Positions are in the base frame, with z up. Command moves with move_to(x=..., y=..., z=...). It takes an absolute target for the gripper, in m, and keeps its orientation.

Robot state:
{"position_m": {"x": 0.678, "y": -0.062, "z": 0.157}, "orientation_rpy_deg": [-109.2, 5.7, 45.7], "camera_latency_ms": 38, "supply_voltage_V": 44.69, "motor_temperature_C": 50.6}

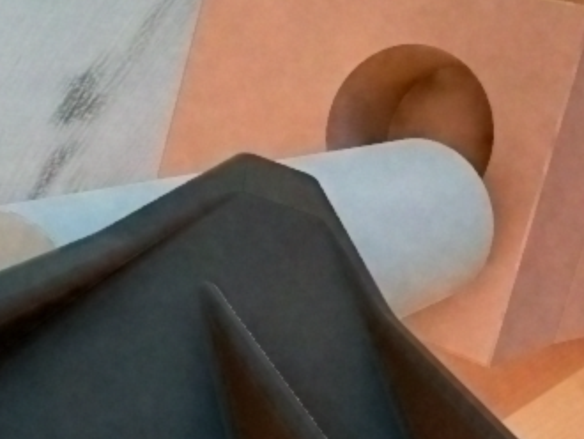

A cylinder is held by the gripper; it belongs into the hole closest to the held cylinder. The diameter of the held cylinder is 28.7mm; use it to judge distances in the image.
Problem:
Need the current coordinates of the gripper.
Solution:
{"x": 0.678, "y": -0.062, "z": 0.157}

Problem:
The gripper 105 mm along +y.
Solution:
move_to(x=0.678, y=0.043, z=0.157)
